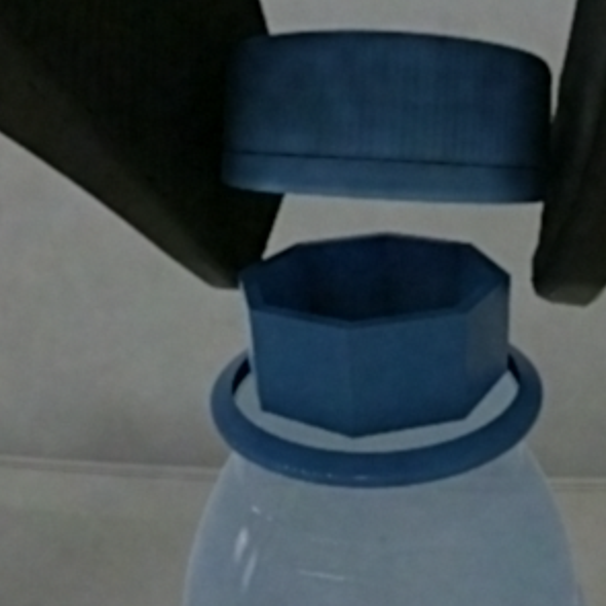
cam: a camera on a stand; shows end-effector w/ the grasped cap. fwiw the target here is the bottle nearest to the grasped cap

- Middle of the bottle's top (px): (370, 271)
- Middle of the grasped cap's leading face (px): (384, 186)
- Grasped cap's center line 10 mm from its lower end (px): (389, 83)
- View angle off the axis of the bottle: 70°
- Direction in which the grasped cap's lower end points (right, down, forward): [-0.03, 0.95, 0.31]
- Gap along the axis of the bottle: 0.0065 m
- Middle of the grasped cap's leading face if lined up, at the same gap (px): (365, 202)
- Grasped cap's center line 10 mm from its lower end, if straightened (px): (378, 83)
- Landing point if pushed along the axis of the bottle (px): (388, 250)

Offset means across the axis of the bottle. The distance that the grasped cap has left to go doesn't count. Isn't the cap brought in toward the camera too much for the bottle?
No

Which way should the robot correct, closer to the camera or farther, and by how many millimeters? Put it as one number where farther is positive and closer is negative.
-5.9 mm

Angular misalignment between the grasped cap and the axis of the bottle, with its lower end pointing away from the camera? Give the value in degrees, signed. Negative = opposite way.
-9

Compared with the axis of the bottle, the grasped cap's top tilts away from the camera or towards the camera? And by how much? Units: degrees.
9° away

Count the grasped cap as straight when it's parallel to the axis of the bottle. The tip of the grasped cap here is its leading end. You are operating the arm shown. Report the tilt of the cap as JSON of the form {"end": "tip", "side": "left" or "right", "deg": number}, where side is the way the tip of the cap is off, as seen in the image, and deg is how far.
{"end": "tip", "side": "left", "deg": 6}

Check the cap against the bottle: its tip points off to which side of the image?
Left
